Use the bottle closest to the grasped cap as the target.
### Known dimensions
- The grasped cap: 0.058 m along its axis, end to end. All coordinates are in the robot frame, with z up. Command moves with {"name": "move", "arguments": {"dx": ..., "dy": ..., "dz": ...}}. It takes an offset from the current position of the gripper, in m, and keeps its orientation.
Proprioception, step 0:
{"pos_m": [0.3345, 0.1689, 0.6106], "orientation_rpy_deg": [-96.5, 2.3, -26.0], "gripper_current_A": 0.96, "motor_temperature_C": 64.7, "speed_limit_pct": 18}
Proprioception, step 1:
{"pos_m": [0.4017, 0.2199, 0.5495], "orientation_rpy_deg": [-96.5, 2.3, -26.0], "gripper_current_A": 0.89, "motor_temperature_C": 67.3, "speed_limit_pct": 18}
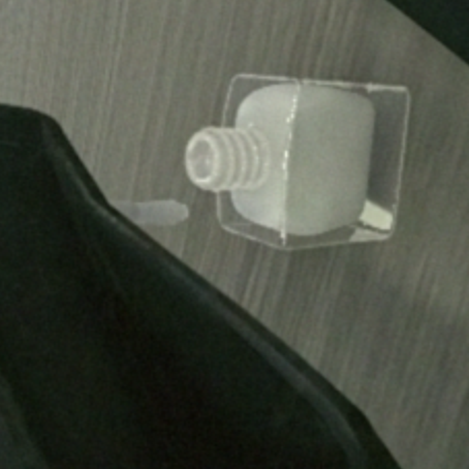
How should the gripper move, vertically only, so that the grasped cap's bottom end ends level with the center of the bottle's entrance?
{"name": "move", "arguments": {"dx": 0.0000, "dy": 0.0000, "dz": -0.0029}}
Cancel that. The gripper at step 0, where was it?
[0.3345, 0.1689, 0.6106]
